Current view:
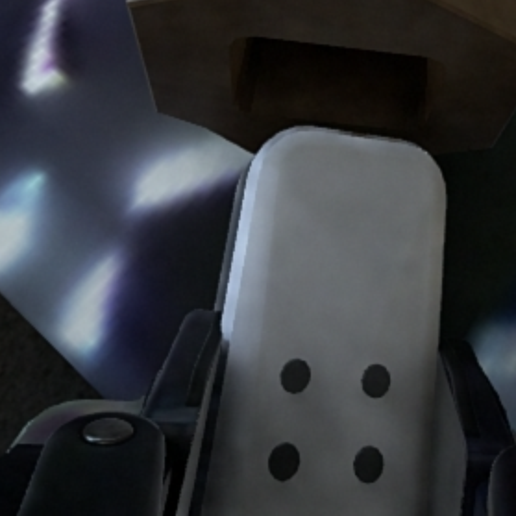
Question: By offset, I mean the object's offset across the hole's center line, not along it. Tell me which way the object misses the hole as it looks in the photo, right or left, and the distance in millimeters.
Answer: Right, 2.9 millimeters
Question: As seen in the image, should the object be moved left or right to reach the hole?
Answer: Left
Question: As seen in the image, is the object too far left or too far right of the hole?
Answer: Too far right
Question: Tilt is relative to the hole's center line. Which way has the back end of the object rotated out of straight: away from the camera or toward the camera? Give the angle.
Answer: Away from the camera, 11°
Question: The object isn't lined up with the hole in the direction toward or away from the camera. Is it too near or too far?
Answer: Too far
